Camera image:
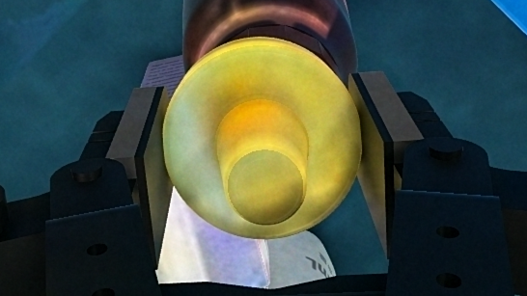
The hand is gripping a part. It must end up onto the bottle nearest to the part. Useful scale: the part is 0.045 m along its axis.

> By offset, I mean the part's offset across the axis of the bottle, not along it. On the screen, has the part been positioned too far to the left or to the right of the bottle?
It has been positioned too far to the left.

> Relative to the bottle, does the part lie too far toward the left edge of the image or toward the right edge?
It lies too far toward the left edge.

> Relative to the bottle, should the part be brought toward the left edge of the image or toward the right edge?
It should be brought toward the right edge.

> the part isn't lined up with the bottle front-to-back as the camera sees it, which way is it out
forward, toward the camera

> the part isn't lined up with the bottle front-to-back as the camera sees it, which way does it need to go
back, away from the camera

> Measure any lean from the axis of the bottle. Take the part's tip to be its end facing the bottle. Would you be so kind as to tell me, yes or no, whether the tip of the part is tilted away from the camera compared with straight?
Yes

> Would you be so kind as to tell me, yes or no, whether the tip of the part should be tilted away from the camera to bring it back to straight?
No

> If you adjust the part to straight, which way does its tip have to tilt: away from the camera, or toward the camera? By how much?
Toward the camera, 14 degrees
